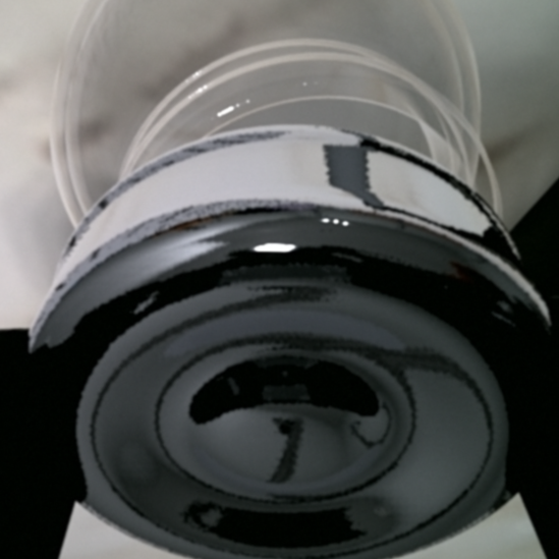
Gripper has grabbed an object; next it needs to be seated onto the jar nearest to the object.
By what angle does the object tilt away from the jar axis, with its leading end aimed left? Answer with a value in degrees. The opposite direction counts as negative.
-7
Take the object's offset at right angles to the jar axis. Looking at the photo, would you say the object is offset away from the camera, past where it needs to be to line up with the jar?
Yes
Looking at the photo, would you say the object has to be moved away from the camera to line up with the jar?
No
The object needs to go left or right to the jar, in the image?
Right
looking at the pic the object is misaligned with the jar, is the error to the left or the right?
to the left
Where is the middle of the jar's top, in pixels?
[309, 284]
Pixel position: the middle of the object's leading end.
[283, 350]
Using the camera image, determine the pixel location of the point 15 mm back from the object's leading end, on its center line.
[286, 458]
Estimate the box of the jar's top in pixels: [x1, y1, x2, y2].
[106, 72, 504, 418]
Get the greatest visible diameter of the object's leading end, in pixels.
471 px
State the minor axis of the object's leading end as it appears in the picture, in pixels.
359 px
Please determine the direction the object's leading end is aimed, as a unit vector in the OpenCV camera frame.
[0.04, -0.62, 0.78]
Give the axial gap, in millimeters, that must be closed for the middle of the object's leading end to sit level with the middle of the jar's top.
6 mm
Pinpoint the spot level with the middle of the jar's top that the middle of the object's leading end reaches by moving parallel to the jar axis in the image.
[275, 318]
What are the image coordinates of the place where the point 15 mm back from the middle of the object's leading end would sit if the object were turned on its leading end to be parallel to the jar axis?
[306, 455]
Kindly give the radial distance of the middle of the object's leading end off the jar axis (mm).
6 mm
